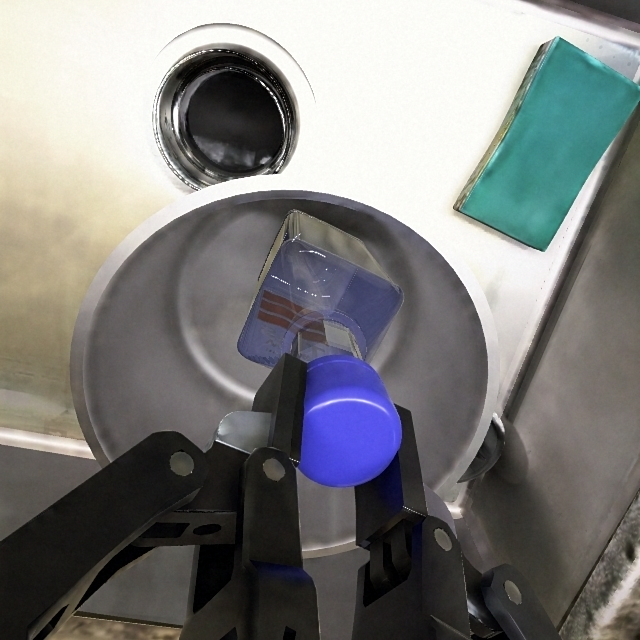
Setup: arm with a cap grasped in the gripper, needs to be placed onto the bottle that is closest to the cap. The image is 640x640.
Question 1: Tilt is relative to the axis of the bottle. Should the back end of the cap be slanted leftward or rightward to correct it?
It should be slanted leftward.

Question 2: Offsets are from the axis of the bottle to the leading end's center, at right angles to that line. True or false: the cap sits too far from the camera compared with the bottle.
True

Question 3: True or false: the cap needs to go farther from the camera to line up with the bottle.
False

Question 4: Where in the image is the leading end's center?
x=334, y=401

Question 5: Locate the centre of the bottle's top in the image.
x=327, y=377

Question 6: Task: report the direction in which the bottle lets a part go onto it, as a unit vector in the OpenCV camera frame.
[-0.05, -0.33, 0.94]

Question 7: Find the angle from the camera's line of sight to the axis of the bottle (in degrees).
27°

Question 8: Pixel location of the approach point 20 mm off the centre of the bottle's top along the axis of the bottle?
x=332, y=408

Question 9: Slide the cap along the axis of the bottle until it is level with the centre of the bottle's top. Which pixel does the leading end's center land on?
x=331, y=383

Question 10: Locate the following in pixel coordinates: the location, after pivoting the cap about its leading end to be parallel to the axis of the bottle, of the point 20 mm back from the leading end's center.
x=340, y=439
